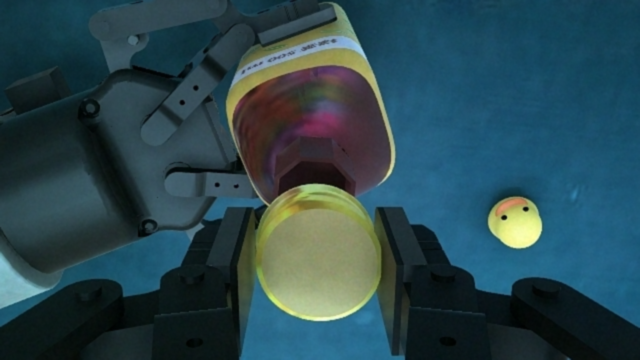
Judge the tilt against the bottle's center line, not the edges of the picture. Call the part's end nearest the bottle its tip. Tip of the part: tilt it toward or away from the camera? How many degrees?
Toward, 15°

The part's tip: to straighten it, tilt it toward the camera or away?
Toward, by 15°.

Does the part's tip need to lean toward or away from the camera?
It needs to lean toward the camera.

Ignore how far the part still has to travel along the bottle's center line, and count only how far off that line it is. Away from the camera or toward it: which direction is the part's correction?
Toward the camera.
